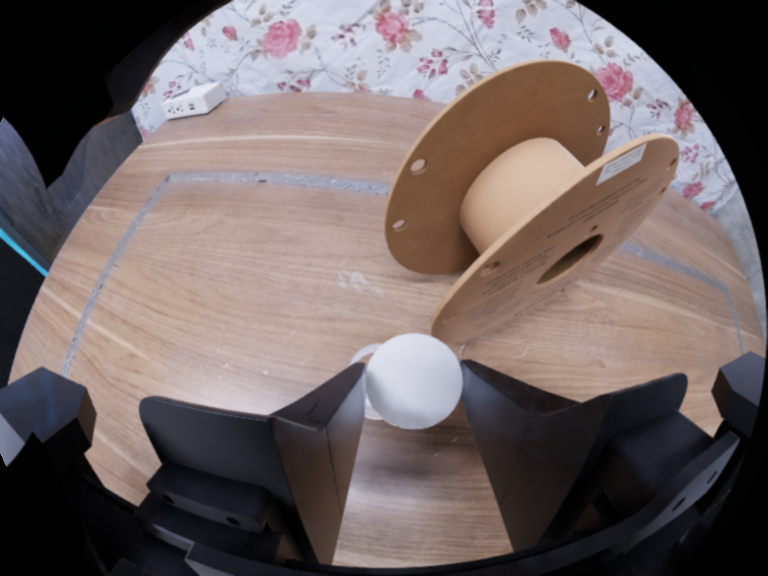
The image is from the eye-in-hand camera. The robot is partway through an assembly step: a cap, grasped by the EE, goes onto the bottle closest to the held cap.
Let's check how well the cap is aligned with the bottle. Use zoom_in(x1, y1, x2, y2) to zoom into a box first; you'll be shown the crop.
zoom_in(330, 320, 540, 530)
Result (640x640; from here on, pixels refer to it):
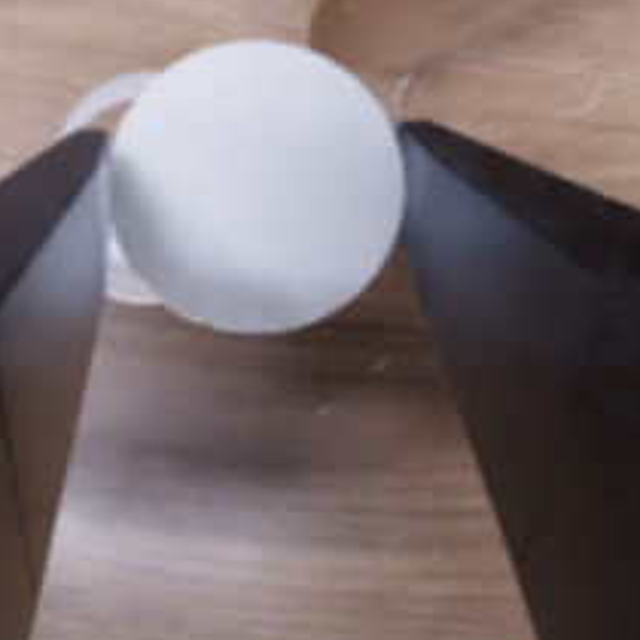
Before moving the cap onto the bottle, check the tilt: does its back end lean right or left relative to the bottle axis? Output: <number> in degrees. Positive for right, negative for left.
-1.0
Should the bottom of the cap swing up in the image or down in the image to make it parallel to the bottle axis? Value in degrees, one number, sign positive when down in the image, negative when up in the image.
2.4
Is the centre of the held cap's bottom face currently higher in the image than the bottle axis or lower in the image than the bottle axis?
Lower
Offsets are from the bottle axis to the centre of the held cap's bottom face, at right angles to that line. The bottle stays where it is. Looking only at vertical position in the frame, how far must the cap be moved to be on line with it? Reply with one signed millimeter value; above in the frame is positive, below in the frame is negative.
+11.2 mm
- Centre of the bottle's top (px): [148, 156]
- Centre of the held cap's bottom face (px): [244, 199]
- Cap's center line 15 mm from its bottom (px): [256, 185]
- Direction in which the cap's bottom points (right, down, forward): [-0.01, 0.44, 0.90]
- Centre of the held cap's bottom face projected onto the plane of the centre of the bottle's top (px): [227, 222]
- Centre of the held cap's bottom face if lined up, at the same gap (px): [150, 122]
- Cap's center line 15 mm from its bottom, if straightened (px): [258, 180]
